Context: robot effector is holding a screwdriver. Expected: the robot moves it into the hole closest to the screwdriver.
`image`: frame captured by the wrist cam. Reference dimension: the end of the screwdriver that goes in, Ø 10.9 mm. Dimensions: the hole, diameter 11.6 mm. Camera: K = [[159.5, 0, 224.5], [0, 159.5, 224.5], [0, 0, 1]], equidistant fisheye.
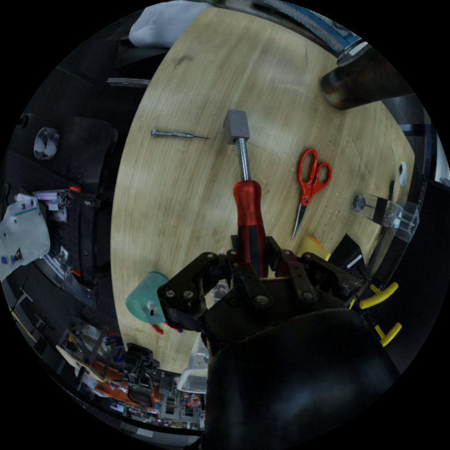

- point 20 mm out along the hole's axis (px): (239, 155)
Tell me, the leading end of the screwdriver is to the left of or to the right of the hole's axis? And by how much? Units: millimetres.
right, 3.0 mm
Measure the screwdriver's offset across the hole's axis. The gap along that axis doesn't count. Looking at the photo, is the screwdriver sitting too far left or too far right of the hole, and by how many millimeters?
Too far right, 3.0 mm
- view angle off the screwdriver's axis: 62°
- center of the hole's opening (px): (237, 140)
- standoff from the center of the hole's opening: 3.4 mm
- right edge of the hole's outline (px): (242, 139)
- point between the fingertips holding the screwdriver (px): (250, 244)
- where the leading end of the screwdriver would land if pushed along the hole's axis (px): (240, 137)
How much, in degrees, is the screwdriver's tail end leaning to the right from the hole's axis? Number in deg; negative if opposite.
+1
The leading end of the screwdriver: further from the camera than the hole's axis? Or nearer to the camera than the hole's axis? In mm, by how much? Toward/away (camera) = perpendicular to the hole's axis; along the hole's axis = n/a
Hard to tell from this view: somewhere between 8.0 mm nearer and 2.0 mm further. A closer look or another angle would help.
